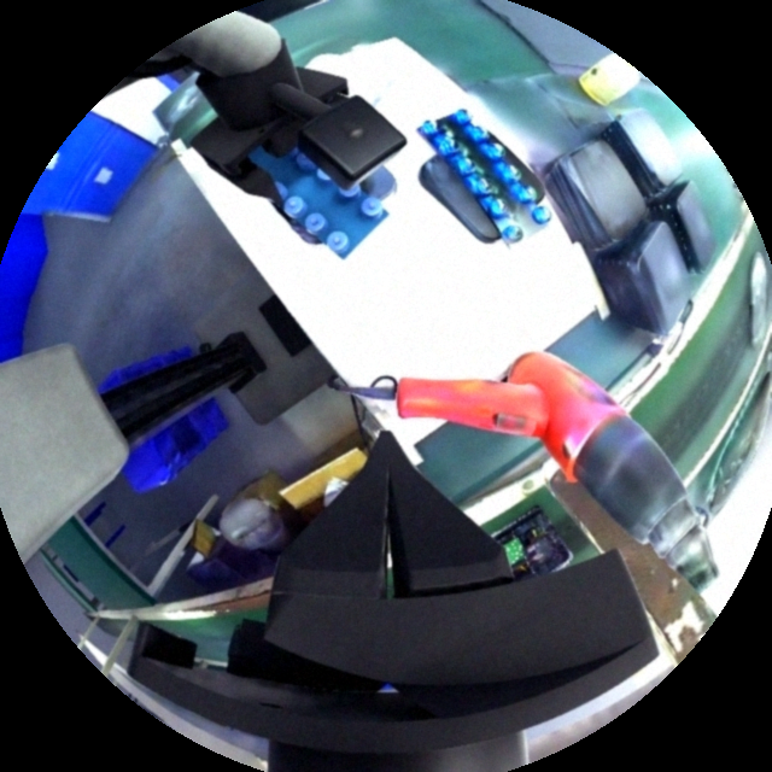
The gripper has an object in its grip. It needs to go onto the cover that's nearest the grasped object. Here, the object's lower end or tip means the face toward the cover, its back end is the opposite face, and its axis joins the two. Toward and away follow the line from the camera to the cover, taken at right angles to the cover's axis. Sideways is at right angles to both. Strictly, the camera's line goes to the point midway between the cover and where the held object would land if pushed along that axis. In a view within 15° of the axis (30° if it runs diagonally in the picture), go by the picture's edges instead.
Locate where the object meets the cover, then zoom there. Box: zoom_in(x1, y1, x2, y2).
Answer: zoom_in(220, 100, 490, 370)
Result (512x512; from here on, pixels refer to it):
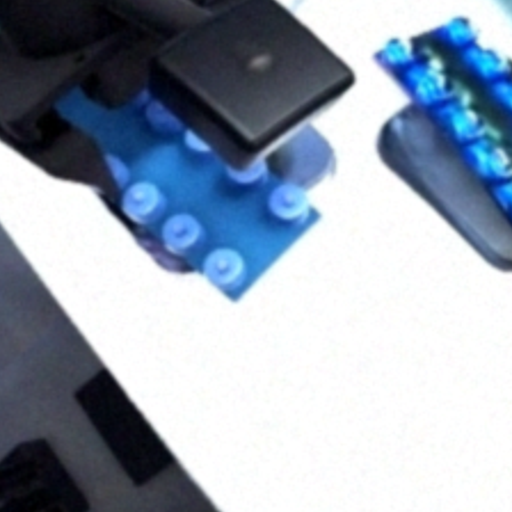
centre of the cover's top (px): (199, 151)
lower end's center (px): (161, 165)
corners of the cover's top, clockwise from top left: (63, 157), (223, 40), (349, 162), (176, 288)
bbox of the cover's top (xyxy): [63, 40, 349, 288]
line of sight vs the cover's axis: 28.2°
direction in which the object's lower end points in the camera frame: [-0.03, -0.32, 0.95]
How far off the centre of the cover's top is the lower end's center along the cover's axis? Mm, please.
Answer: Can't tell exactly from this far: roughly 0 to 24 mm. A closer look would help.
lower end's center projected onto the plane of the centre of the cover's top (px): (169, 176)
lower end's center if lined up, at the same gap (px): (193, 138)
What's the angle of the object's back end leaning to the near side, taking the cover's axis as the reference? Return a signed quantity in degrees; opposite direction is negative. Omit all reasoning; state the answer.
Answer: 2.1
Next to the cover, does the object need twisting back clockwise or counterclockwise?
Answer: clockwise
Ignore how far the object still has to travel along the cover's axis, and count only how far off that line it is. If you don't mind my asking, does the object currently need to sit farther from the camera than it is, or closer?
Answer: farther
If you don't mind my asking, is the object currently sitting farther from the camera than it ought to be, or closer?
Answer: closer
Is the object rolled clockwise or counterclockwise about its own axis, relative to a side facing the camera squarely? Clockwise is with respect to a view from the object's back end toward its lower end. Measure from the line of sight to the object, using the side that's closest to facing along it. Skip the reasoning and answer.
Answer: counterclockwise
